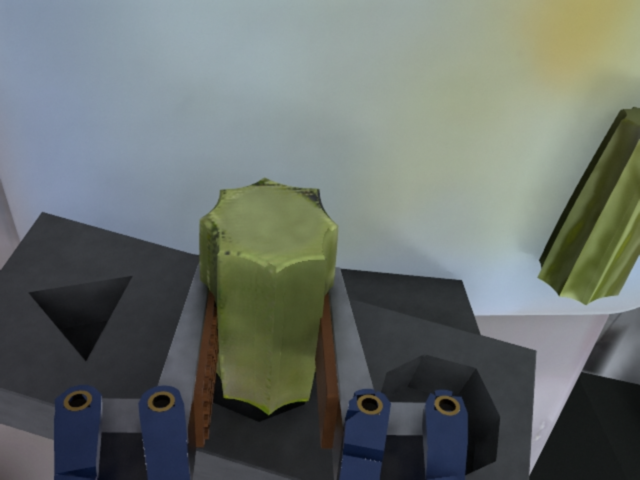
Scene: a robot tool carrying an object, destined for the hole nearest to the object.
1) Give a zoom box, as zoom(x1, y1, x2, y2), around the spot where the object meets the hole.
zoom(100, 50, 460, 410)
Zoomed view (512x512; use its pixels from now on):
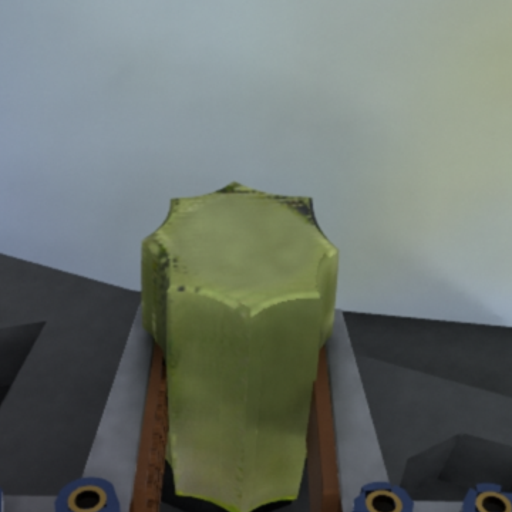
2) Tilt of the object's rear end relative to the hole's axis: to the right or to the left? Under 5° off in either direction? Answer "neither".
neither
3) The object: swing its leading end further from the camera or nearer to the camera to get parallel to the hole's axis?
Further
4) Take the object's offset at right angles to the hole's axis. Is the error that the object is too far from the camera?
No
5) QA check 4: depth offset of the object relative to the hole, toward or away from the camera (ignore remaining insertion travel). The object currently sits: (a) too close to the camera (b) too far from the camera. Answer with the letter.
a
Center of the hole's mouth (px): (224, 440)
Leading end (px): (237, 450)
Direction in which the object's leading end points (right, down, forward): [-0.08, 0.72, 0.69]
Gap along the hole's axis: 0.0033 m
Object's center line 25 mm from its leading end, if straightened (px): (241, 402)
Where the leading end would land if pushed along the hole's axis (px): (237, 456)
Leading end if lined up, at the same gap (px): (224, 434)
